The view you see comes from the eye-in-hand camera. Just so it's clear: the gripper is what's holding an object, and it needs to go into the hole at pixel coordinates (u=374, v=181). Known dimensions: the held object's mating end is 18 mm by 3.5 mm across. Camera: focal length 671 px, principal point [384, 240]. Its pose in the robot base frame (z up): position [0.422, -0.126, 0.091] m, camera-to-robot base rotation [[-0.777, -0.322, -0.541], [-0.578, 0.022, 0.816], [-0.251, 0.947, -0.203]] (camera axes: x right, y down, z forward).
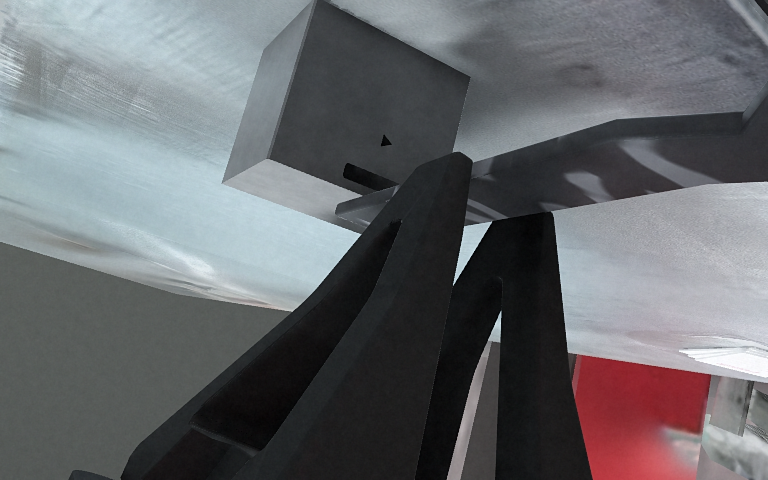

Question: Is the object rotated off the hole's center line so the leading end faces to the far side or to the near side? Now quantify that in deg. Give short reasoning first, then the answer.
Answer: If it were straight, the object would be seen about 27° from end-on
It's seen about 27° from end-on
Its rear end leans 27 - 27 = 0°
Final answer: 0°

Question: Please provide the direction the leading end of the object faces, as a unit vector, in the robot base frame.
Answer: [-0.14, 0.99, 0.01]

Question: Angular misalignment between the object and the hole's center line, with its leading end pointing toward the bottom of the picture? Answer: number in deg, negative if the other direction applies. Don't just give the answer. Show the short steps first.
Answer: Leading end at [366, 221]
50 mm back along its center line: [483, 194]
If it were straight, that would be at [484, 197]
The difference has a component of 3.5 px toward the top of the picture
At about 5.29 px/mm, that's 3.5 / 5.29 = 0.7 mm
Its rear end leans asin(0.7 / 50) = 1° that way, so its leading end points toward the bottom of the picture
Final answer: 1

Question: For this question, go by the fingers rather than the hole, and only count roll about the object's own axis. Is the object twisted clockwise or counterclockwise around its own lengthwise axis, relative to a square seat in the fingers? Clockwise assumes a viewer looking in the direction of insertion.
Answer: Counterclockwise

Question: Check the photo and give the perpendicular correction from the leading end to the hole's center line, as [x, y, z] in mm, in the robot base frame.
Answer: [-1.7, -0.2, -12.2]

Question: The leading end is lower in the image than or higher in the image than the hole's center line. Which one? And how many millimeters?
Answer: 9.4 mm lower

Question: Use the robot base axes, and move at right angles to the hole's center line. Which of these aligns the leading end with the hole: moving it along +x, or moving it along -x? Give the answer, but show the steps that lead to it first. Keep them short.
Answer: Move toward the bottom of the picture ≈ -9.4 mm, along [-0.54, -0.07, 0.84]
Move to the far side ≈ 8.1 mm, along [-0.83, -0.11, -0.54]
x: -9.4 × -0.54 + 8.1 × -0.83 = -1.6 mm
Final answer: -x

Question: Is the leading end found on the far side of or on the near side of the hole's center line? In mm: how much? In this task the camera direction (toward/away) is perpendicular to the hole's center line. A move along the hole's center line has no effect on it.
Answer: 8.1 mm to the near side

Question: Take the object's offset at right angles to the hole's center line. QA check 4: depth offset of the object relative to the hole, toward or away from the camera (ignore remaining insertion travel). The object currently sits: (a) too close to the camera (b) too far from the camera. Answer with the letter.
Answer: a
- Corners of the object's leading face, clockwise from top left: [337, 202], [398, 226], [394, 239], [333, 215]
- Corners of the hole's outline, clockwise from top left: [346, 161], [406, 186], [402, 201], [341, 177]
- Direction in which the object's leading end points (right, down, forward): [-0.46, 0.08, 0.88]
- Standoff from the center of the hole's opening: 5.5 mm
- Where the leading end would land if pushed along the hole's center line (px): [357, 223]
